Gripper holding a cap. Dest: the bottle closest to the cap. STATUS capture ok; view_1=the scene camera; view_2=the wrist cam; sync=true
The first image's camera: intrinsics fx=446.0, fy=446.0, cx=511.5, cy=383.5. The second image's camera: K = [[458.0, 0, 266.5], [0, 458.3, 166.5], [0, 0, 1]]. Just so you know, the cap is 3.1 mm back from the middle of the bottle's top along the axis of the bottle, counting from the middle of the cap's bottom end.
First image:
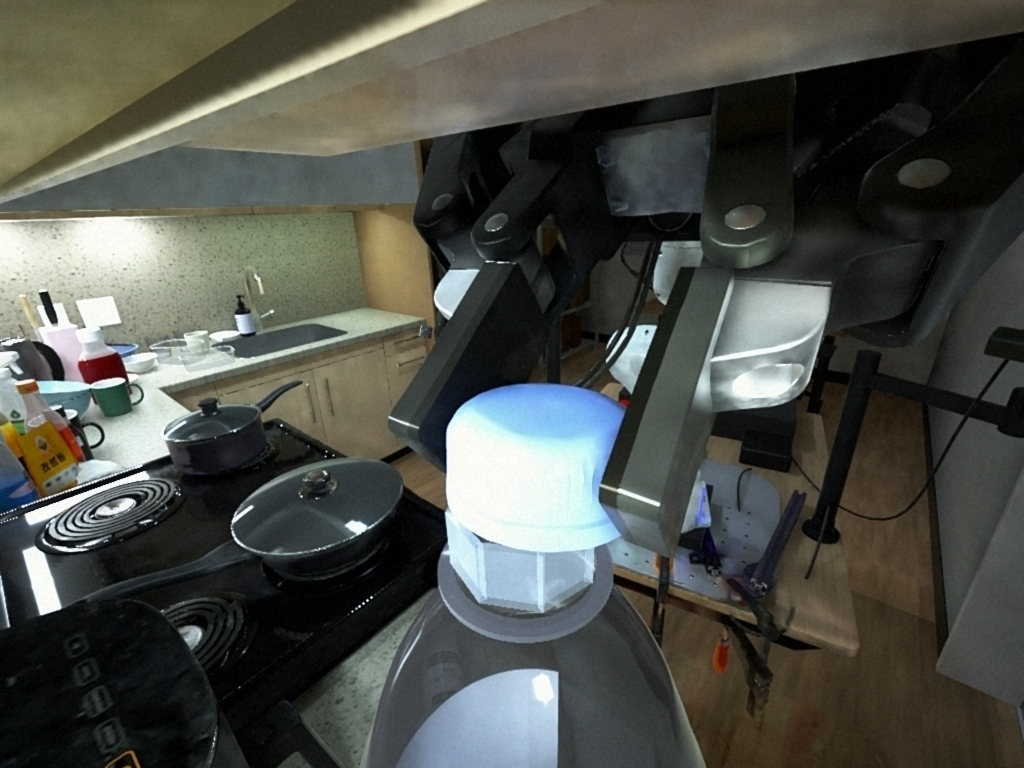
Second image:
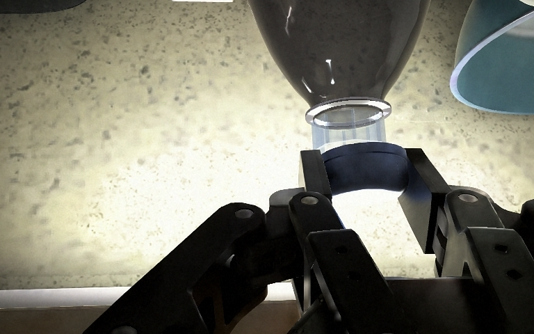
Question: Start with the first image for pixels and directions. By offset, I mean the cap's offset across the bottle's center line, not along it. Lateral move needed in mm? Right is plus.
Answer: -3.4 mm
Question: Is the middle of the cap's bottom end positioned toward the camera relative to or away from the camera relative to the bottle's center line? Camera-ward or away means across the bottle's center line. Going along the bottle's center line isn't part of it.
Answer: Toward
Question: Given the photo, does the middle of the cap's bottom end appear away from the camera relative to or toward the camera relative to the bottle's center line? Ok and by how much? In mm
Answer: Toward, 1.2 mm
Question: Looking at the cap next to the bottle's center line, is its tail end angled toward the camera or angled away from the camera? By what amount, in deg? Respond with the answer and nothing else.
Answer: Away, 3°
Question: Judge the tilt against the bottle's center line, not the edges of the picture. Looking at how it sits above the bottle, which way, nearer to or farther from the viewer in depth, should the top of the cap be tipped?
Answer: Toward the viewer
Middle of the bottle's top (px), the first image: [523, 501]
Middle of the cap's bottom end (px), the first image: [542, 490]
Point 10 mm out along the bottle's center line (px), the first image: [521, 451]
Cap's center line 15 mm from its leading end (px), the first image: [547, 407]
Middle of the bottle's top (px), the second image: [349, 149]
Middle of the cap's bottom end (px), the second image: [360, 157]
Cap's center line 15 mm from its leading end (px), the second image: [364, 197]
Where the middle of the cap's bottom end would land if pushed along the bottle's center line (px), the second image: [359, 148]
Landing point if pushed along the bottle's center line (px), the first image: [543, 505]
